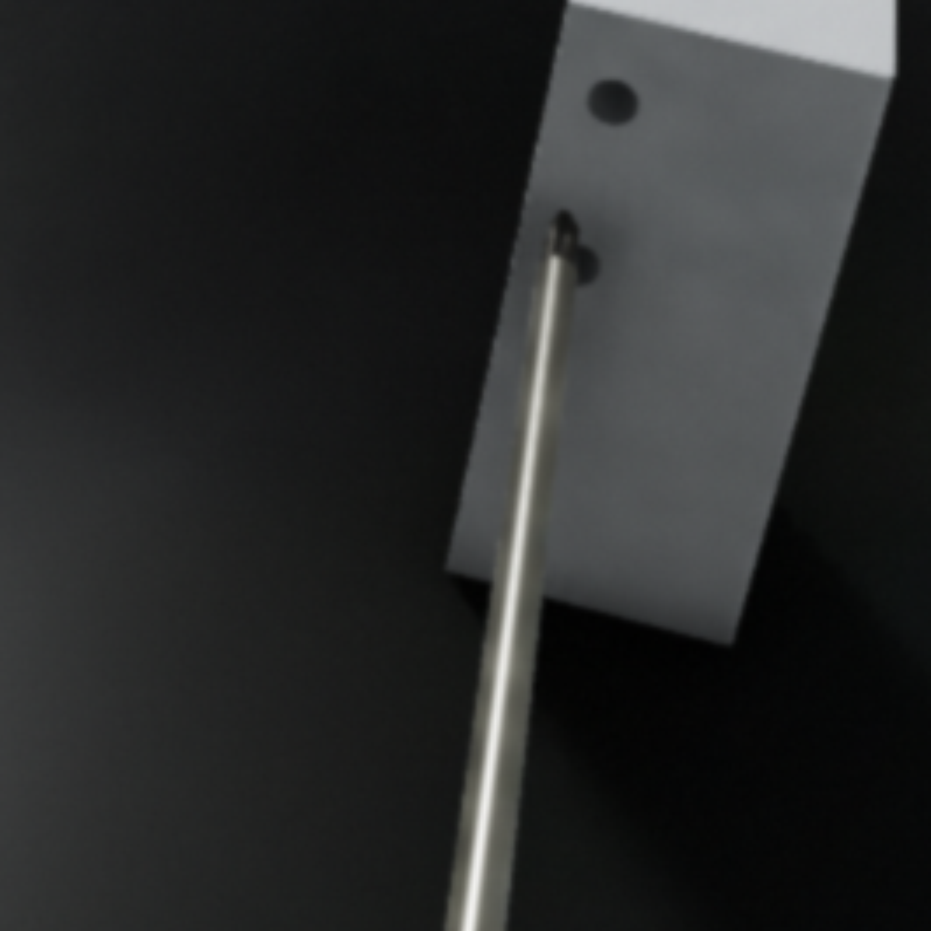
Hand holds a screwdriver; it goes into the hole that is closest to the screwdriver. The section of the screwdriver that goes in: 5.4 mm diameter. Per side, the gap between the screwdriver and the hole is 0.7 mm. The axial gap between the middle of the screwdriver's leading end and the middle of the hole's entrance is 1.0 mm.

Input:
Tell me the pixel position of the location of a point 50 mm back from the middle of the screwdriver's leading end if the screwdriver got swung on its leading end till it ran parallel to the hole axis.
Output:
[502, 472]
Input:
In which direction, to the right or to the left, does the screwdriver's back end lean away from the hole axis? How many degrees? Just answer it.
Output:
Right, 3.7°
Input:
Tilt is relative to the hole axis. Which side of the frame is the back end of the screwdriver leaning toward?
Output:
Right
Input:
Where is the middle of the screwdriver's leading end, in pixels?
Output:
[564, 213]
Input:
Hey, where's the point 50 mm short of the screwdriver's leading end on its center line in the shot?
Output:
[530, 476]
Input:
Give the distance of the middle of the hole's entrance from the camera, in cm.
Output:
32.7 cm
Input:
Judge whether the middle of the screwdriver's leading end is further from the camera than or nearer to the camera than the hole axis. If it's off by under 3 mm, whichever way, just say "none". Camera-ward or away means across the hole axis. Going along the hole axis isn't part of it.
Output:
Nearer
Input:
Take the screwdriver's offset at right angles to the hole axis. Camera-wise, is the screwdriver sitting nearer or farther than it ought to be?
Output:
nearer
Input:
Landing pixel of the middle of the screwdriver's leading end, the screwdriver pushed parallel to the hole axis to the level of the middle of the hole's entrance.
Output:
[565, 208]
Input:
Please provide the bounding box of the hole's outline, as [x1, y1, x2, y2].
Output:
[550, 243, 600, 285]
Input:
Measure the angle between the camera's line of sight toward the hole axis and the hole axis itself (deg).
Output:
37.5°
